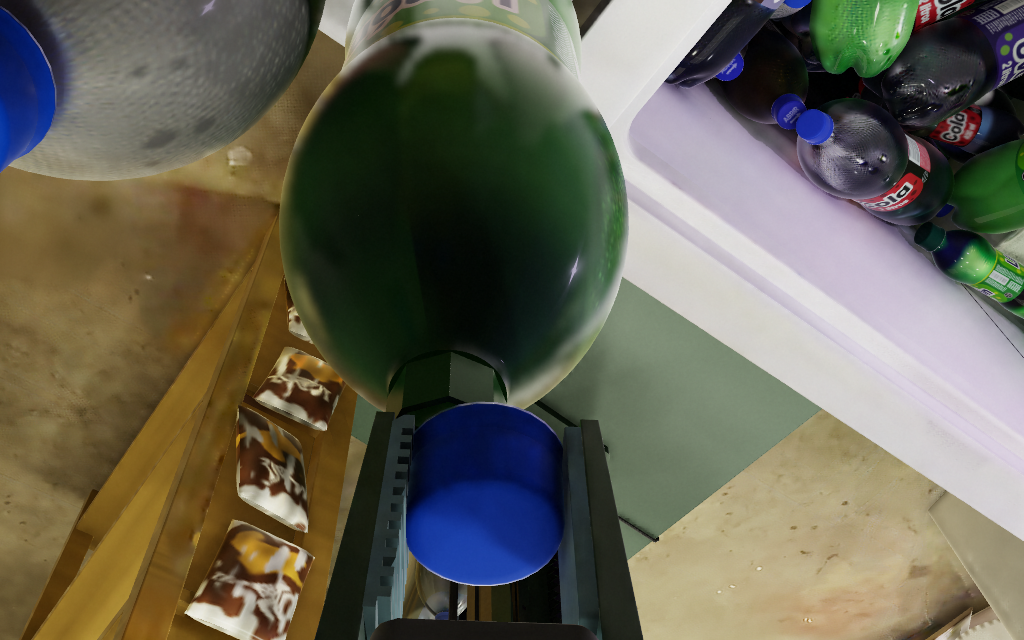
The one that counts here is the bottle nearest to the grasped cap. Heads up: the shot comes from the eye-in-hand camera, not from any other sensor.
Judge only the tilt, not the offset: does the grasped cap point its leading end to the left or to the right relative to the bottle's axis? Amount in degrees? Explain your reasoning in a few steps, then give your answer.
Leading end at (485, 464)
10 mm back along its center line: (484, 501)
If it were straight, that would be at (485, 500)
The difference has a component of 1.0 px to the left
At about 5.37 px/mm, that's 1.0 / 5.37 = 0.2 mm
Its back end leans asin(0.2 / 10) = 1° that way, so its leading end points to the right
Answer: 1° right
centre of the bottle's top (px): (445, 446)
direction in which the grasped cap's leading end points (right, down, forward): [-0.01, -0.56, 0.83]
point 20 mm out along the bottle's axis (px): (441, 518)
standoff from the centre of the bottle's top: 5.9 mm
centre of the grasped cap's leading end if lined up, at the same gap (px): (444, 466)
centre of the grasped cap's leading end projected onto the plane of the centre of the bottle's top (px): (485, 445)
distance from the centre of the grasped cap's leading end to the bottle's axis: 8.0 mm
